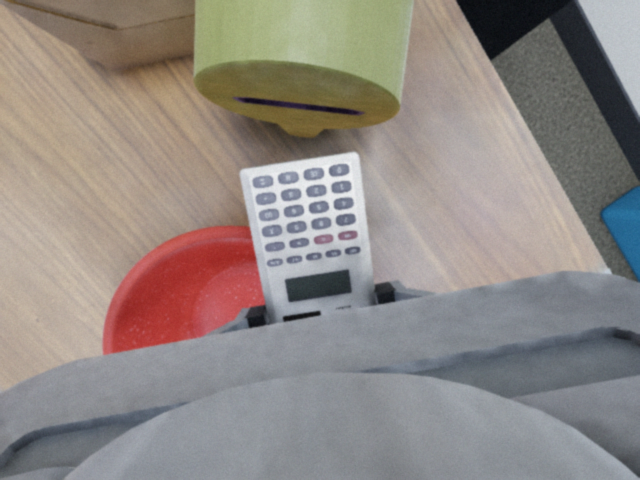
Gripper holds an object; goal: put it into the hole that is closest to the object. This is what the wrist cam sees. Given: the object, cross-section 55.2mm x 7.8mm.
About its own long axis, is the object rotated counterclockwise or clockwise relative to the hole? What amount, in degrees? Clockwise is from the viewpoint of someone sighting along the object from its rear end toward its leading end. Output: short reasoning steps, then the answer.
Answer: Across its leading end, its midline runs from (240, 169) to (357, 151)
Matched to the hole, that would run from (239, 169) to (357, 151)
So it's rolled about 0°
Answer: 0°
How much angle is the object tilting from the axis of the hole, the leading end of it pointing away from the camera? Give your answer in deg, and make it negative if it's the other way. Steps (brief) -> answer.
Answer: If it were straight, the object would be seen about 84° from end-on
It's seen about 85° from end-on
Its rear end leans 85 - 84 = 1° away from the camera, so its leading end points toward the camera
Answer: -1
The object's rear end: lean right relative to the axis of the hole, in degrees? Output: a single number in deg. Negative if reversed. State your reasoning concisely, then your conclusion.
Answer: Leading end at (298, 160)
50 mm back along its center line: (315, 264)
If it were straight, that would be at (290, 265)
The difference has a component of 25.0 px right
At about 2.05 px/mm, that's 25.0 / 2.05 = 12.2 mm
Its rear end leans asin(12.2 / 50) = 14° that way, so its leading end points left
Answer: +14
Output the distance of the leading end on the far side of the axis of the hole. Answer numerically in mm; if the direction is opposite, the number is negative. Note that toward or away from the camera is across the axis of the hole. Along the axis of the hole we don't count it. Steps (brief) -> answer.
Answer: Leading end at (298, 160), hole at (299, 106)
Gap along the axis ≈ 24.8 mm
Pushed straight in, it lands at (303, 103)
Its miss has a component of 3.5 px toward the camera
Scale that way ≈ 0.64 px/mm
Offset = 3.5 / 0.64 = 5.5 mm
Answer: -5.5
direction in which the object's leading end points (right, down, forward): [-0.15, -0.97, -0.19]
